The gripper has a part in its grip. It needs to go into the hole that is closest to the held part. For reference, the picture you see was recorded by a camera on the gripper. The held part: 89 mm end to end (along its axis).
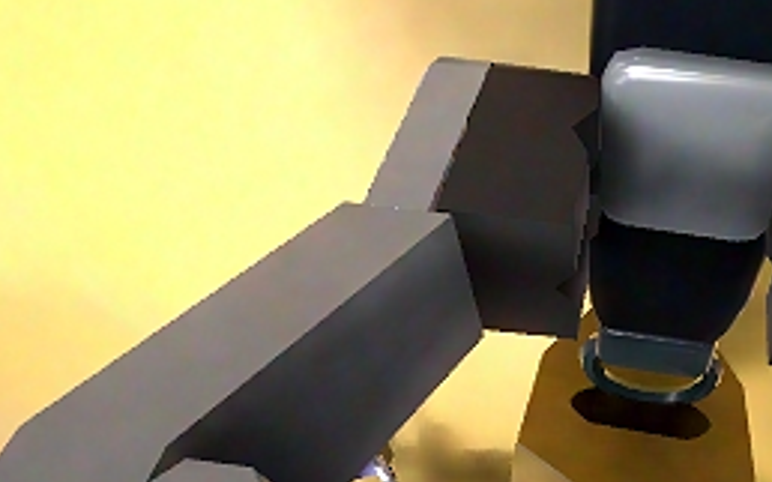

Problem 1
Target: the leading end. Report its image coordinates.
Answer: (643, 398)
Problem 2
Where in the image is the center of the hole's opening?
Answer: (640, 412)
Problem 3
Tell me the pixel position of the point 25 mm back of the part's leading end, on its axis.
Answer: (658, 324)
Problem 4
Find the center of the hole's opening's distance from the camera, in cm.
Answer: 11.8 cm
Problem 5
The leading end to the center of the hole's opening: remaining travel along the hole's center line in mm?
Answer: 2.7 mm
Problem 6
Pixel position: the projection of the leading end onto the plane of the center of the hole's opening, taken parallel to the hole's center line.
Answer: (641, 411)
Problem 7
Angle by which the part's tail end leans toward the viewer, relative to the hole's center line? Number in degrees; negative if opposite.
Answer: 26
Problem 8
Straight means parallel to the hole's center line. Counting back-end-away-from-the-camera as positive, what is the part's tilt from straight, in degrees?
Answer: -26 degrees
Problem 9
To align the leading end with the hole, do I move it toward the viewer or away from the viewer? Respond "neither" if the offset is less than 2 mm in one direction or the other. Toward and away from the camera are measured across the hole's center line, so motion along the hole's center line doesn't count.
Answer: neither
